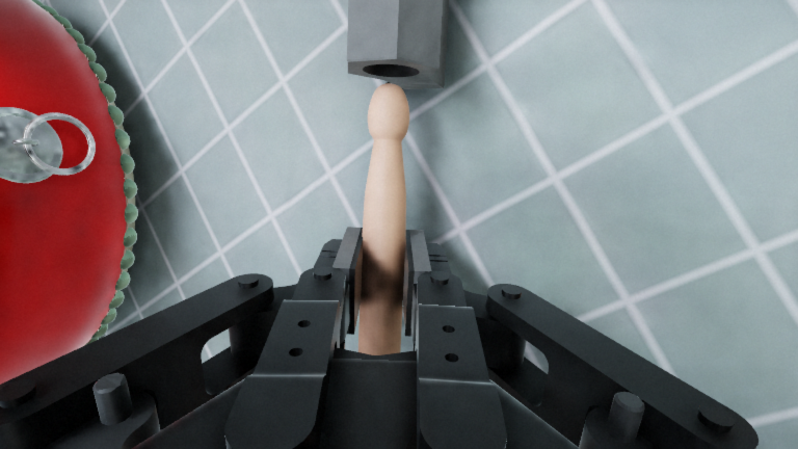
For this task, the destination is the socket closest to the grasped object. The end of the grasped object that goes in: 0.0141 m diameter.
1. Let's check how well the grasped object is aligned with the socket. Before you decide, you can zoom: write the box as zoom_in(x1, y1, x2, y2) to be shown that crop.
zoom_in(260, 30, 480, 250)
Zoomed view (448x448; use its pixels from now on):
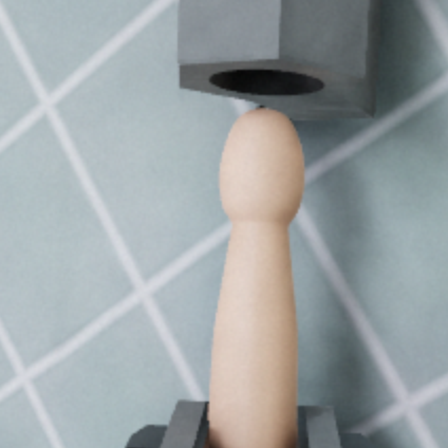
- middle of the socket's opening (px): (266, 83)
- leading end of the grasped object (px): (264, 109)
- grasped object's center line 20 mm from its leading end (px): (259, 235)
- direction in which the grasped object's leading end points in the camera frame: [0.04, -0.99, -0.14]
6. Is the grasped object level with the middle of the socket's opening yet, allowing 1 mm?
no
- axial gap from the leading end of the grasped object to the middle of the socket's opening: 0.003 m
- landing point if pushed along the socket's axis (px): (265, 87)
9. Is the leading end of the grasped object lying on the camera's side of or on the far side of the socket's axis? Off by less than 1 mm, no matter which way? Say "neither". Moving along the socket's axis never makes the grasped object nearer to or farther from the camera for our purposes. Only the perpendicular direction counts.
far side
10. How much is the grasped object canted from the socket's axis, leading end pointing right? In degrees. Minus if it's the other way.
0
